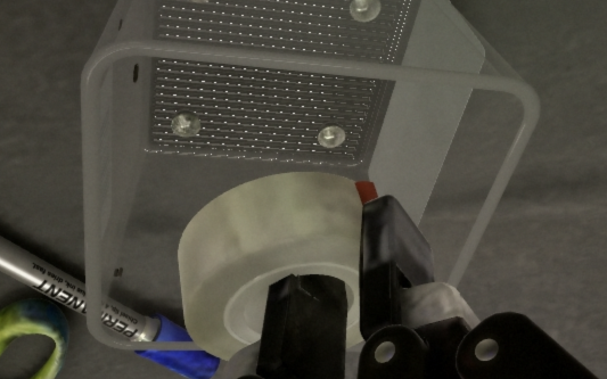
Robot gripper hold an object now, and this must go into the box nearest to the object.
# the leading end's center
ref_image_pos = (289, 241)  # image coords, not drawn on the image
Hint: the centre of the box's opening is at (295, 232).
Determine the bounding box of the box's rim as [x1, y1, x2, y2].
[97, 51, 538, 346]
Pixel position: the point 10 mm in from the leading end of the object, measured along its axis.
(296, 274)
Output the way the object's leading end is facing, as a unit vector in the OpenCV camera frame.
[-0.20, -0.75, 0.63]
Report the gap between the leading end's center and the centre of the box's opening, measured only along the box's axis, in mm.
2.9 mm
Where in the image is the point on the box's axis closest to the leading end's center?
(296, 241)
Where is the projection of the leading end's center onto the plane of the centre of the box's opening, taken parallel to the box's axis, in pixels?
(287, 233)
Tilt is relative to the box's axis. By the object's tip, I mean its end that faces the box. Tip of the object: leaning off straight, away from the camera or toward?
Toward
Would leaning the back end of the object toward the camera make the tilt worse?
No
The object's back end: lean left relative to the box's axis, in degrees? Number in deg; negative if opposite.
-3
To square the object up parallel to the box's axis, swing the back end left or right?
left
